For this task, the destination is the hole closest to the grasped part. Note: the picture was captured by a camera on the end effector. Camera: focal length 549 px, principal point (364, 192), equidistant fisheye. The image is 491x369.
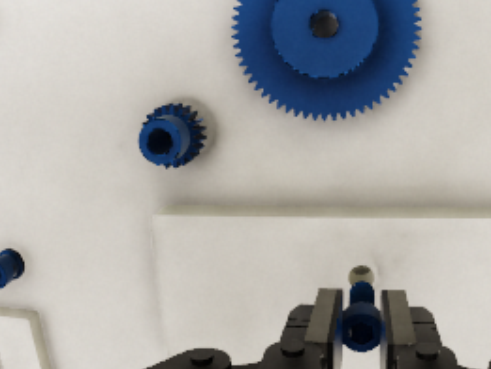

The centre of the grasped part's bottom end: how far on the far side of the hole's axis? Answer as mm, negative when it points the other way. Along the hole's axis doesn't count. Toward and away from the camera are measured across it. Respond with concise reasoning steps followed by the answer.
Leading end at (361, 291), hole at (361, 277)
Gap along the axis ≈ 15.3 mm
Pushed straight in, it lands at (361, 273)
Its miss has a component of 4.3 px to the near side
Scale that way ≈ 2.64 px/mm
Offset = 4.3 / 2.64 = 1.6 mm
=> -1.6

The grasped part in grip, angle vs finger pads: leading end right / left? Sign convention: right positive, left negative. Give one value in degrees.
-1

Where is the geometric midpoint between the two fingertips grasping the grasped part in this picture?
(361, 330)

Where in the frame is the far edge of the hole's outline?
(361, 289)

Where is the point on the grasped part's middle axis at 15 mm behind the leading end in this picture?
(361, 312)

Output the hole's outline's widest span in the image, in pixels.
26

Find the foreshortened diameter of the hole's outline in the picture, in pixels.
23

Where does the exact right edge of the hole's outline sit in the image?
(374, 277)

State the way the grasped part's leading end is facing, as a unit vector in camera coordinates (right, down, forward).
[0.00, -0.25, 0.97]

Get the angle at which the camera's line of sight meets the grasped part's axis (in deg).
25

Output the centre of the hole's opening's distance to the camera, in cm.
19.2 cm

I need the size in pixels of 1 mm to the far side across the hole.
2.6

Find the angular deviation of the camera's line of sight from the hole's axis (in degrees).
23

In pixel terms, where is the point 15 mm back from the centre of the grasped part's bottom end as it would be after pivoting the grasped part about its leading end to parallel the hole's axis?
(362, 312)
